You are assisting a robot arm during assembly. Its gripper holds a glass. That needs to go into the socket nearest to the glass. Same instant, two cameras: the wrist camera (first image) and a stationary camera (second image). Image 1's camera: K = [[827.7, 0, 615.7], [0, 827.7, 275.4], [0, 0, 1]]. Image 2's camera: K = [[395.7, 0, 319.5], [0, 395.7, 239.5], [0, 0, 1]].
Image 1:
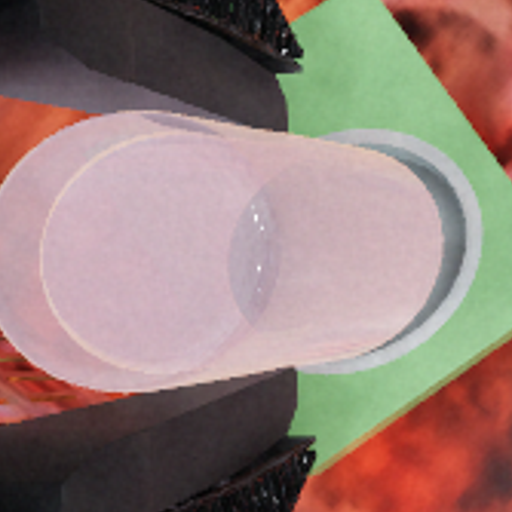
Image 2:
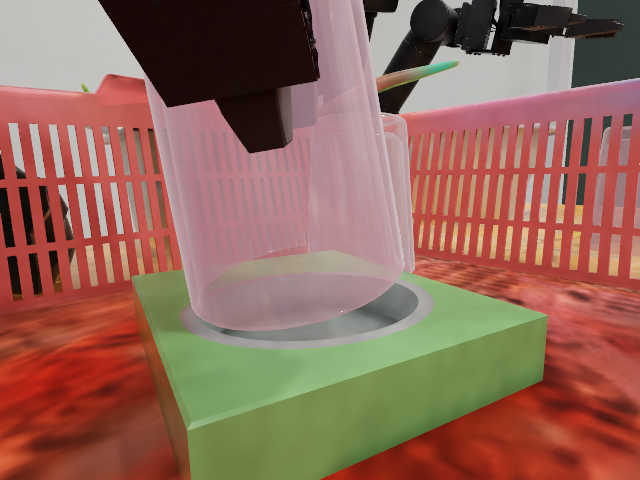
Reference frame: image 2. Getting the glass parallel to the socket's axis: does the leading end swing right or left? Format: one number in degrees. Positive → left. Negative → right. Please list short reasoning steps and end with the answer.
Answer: Leading end at (301, 277)
30 mm back along its center line: (284, 182)
If it were straight, that would be at (298, 179)
The difference has a component of 13.9 px left
At about 3.46 px/mm, that's 13.9 / 3.46 = 4.0 mm
Its back end leans asin(4.0 / 30) = 8° that way, so its leading end points right
So: 8
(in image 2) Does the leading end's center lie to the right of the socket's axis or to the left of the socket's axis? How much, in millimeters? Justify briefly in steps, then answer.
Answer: Leading end at (301, 277), socket at (311, 299)
Gap along the axis ≈ 8.0 mm
Pushed straight in, it lands at (302, 302)
Its miss has a component of 9.1 px left
Scale that way ≈ 3.17 px/mm
Offset = 9.1 / 3.17 = 2.9 mm
So: Left, 2.9 mm
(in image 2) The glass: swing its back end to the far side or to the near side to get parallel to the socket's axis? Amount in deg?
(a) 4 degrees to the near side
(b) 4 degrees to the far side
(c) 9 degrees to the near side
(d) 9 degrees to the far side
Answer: d
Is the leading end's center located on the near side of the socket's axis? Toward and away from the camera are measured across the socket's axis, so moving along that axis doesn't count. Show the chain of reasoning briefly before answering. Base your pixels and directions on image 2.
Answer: Image 2: leading end at (301, 277), socket at (311, 299)
Image 1: leading end at (332, 254), socket at (349, 248)
Let g be the gap along the axis, d the offset away from image 2's camera, and s the offset to the right in image 2
s ≈ -2.9 mm
In image 2 it looks 6.7 mm out along the axis: 0.95 g + 0.31 d = 6.7
In image 1 it looks 3.9 mm across the axis (down is positive): -0.74 d - 0.67 s = 3.9
Solving: g = 7.9 mm, d = -2.6 mm
So: Yes
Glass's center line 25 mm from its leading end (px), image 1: (292, 254)
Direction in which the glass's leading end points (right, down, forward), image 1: [0.06, -0.03, 1.00]
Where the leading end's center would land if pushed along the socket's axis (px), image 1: (340, 259)
